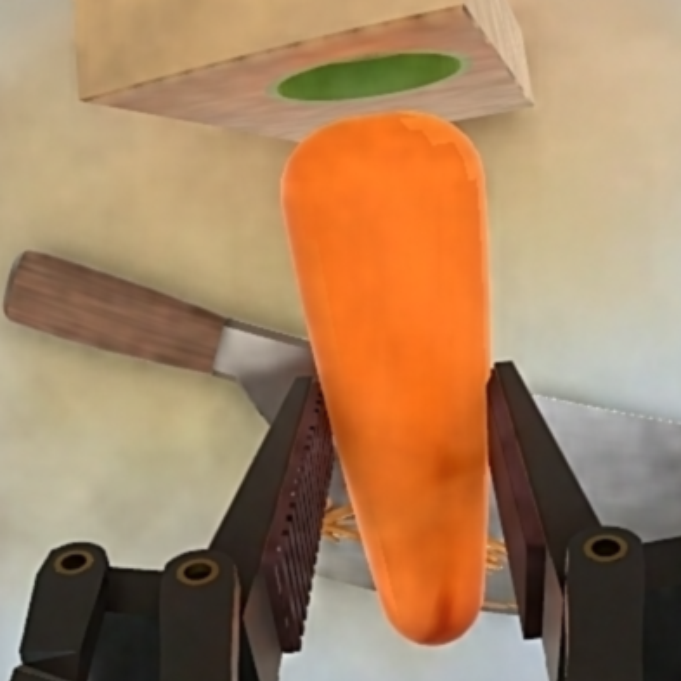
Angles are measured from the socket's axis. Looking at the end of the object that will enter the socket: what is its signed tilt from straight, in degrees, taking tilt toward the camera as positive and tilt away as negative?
8°
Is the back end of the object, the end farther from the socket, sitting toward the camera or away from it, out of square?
Away from it
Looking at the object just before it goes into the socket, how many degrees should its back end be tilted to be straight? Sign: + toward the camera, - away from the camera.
+8°
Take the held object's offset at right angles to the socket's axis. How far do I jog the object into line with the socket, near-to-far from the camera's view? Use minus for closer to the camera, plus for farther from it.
+8.7 mm
